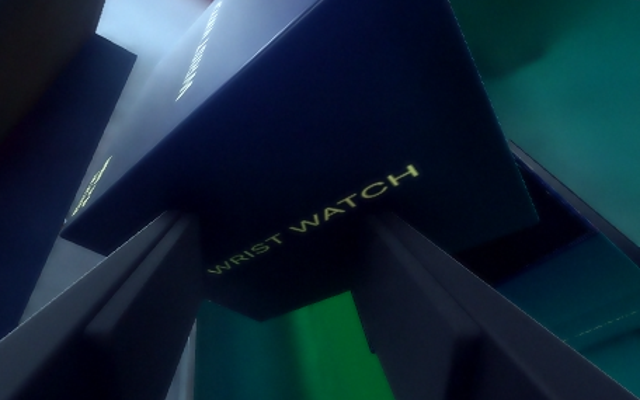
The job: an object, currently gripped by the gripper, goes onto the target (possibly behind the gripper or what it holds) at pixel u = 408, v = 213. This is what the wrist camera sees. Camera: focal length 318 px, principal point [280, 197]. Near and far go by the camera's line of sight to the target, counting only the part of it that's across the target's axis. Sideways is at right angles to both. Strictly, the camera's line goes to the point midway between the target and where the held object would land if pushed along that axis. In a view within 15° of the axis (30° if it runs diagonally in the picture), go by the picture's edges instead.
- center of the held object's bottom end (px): [347, 180]
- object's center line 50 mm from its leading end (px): [262, 94]
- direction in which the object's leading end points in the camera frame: [0.65, 0.51, 0.56]
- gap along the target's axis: 35 mm
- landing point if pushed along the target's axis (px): [399, 207]
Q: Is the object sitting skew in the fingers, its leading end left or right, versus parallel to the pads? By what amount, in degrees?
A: right, 42 degrees
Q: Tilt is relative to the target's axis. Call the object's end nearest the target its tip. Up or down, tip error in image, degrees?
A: Down 13°
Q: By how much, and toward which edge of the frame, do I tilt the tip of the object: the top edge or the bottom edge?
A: 13° toward the top edge
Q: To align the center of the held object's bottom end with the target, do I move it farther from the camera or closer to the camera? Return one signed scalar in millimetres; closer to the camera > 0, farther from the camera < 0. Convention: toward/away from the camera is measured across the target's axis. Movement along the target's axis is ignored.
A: 6
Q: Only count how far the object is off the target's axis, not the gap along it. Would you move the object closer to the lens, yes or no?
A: Yes
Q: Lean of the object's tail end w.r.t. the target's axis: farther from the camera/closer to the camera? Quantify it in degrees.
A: closer, 3 degrees
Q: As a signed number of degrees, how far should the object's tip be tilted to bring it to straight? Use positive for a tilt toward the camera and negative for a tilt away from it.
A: +3°
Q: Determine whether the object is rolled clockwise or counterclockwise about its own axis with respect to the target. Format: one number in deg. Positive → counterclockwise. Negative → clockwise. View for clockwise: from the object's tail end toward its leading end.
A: -7
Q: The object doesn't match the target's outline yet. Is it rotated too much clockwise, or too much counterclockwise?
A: It's rotated too much clockwise.
